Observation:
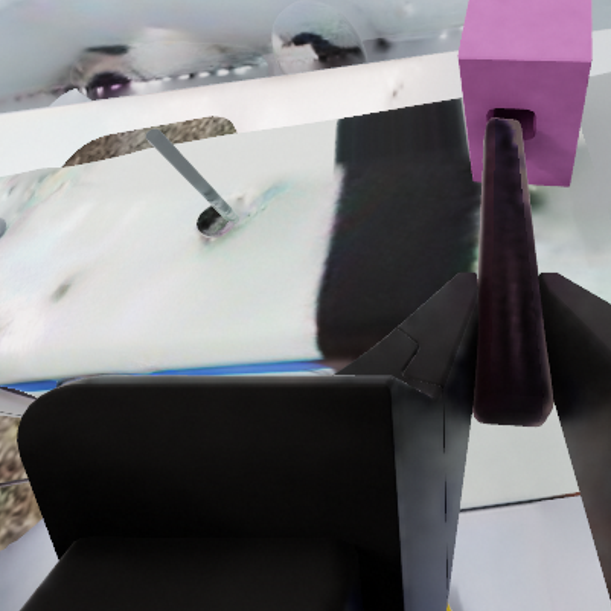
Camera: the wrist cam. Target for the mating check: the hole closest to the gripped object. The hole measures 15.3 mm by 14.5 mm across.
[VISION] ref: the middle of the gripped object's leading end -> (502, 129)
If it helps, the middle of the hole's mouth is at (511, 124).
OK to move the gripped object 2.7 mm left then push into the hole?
Not yet. That move goes the wrong way. Tilt the gripped object's back end 6 degrees left and 11 degrees to the far side, pivoting on its leading end. Roll it 9 degrees counterclockwise, as seen from its back end. Shift the gripped object 2.7 mm right. Then slide it straight in.
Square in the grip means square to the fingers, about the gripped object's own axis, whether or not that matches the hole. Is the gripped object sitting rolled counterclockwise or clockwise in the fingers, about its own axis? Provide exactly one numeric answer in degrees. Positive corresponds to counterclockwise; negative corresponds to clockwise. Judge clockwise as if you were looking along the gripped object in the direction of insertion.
-6
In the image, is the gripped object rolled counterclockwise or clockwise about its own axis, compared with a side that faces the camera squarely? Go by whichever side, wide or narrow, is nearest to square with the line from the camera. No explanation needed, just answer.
clockwise
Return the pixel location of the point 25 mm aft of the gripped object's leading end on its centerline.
(504, 186)
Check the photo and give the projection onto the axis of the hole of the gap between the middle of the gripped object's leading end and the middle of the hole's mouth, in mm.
2.1 mm
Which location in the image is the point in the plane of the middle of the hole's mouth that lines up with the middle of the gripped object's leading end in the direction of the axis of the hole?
(502, 124)
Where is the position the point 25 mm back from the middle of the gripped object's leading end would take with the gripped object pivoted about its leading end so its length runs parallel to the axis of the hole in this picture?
(494, 197)
